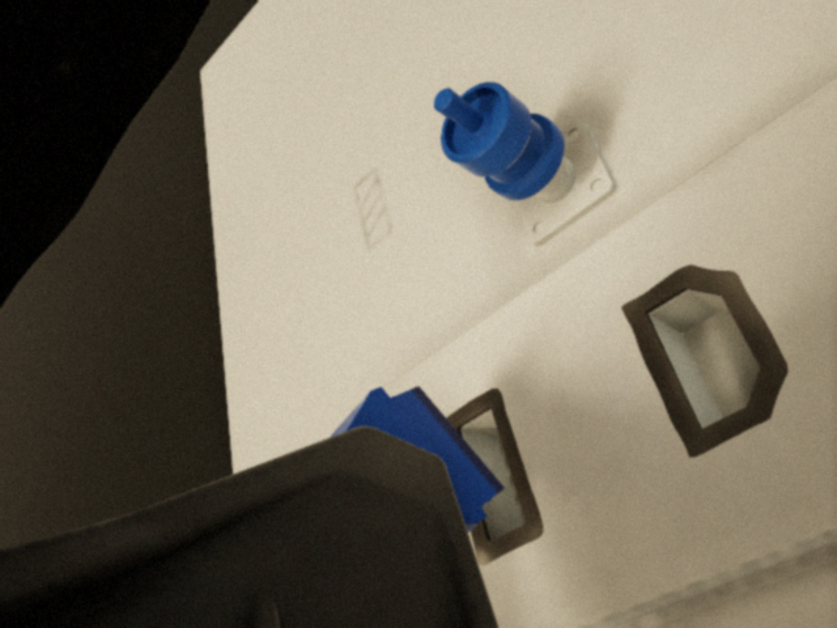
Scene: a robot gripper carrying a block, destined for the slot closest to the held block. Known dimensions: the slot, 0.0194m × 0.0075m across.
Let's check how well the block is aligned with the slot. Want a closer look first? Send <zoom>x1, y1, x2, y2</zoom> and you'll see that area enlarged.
<zoom>330, 350, 580, 600</zoom>
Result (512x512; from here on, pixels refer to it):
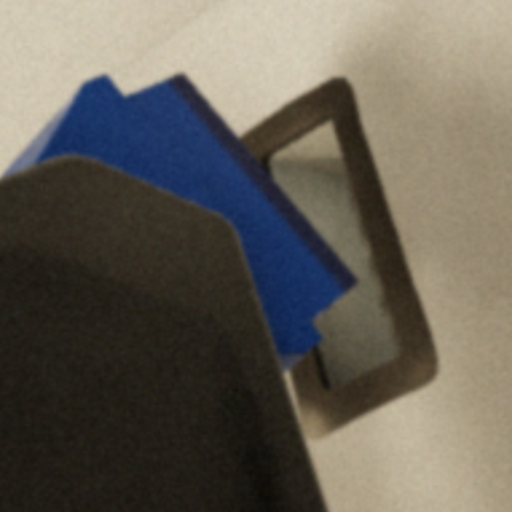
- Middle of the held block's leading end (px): [240, 202]
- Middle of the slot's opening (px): [326, 249]
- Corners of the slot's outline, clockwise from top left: [259, 155], [330, 112], [403, 355], [323, 394]
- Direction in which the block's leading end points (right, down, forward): [0.51, -0.13, 0.85]
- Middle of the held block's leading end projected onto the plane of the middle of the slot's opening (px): [352, 230]
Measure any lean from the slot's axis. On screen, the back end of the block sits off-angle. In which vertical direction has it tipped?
Down
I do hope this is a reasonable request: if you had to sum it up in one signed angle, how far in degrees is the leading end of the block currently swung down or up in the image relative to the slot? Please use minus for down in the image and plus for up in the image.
+23°
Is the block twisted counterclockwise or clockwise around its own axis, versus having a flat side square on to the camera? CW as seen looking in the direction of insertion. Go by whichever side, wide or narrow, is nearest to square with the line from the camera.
Counterclockwise
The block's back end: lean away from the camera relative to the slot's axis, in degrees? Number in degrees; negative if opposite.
-16
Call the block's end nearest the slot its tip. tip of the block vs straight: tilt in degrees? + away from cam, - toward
+16°
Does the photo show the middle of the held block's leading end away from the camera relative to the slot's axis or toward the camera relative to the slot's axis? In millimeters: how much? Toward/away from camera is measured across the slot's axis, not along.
Toward, 2.0 mm
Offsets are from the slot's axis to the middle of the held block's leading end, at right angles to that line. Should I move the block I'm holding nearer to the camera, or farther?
I should move it farther.
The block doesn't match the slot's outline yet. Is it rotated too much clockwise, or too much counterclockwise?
It's rotated too much counterclockwise.
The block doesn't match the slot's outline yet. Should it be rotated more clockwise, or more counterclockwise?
It should be rotated more clockwise.
